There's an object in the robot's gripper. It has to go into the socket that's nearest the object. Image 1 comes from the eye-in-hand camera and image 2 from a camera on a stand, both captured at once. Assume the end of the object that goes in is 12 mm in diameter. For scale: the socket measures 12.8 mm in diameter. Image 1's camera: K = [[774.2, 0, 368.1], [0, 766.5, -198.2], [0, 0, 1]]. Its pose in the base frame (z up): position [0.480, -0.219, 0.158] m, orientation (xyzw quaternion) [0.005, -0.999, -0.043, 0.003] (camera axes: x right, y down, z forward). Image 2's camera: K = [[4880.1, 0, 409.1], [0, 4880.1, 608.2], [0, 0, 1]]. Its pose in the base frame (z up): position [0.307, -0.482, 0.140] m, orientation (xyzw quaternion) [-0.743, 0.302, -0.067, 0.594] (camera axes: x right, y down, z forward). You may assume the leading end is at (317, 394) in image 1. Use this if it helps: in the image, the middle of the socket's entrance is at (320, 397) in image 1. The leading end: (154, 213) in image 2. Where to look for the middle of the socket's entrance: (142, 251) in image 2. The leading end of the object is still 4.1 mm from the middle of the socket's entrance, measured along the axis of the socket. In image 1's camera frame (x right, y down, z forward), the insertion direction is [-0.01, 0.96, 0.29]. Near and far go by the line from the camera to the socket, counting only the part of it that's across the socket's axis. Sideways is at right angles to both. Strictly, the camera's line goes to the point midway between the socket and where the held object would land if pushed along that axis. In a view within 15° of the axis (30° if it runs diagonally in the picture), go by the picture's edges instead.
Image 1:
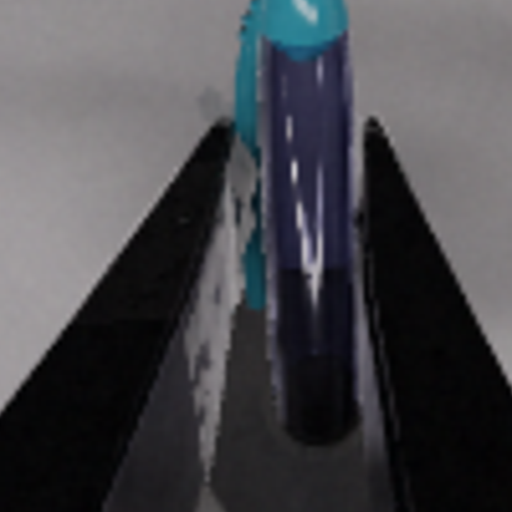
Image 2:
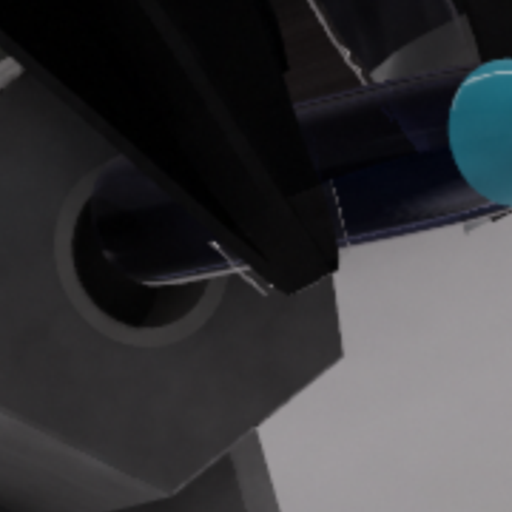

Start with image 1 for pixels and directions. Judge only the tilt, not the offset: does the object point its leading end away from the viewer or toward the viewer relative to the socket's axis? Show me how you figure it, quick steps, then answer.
If it were straight, the object would be seen about 35° from end-on
It's seen about 39° from end-on
Its rear end leans 39 - 35 = 4° away from the viewer, so its leading end points toward the viewer
Final answer: Toward
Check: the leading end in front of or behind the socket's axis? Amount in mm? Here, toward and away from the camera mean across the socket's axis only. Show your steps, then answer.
Image 1: leading end at (317, 394), socket at (320, 397)
Image 2: leading end at (154, 213), socket at (142, 251)
Let g be the gap along the axis, d the offset away from image 1's camera, and s the offset to the right in image 1
s ≈ -0.4 mm
In image 1 it looks 0.3 mm out along the axis: 0.58 g + 0.82 d = 0.3
In image 2 it looks -2.6 mm across the axis (down is positive): 1.0 d + 0.1 s = -2.6
Solving: g = 4.1 mm, d = -2.6 mm
Final answer: 2.6 mm in front
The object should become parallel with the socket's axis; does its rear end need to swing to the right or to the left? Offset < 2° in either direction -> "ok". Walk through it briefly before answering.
Leading end at (317, 394)
50 mm back along its center line: (306, 69)
If it were straight, that would be at (314, 85)
The difference has a component of 7.3 px to the left
At about 8.46 px/mm, that's 7.3 / 8.46 = 0.9 mm
Its rear end leans asin(0.9 / 50) = 1° that way, so its leading end points to the right
Final answer: ok
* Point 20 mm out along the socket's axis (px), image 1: (319, 288)
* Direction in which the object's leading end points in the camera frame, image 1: [0.01, 0.97, 0.23]
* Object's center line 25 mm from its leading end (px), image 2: (301, 180)
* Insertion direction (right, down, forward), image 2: [-0.46, 0.09, 0.88]
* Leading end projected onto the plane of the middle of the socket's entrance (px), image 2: (134, 221)
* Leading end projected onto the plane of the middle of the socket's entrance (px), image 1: (317, 416)
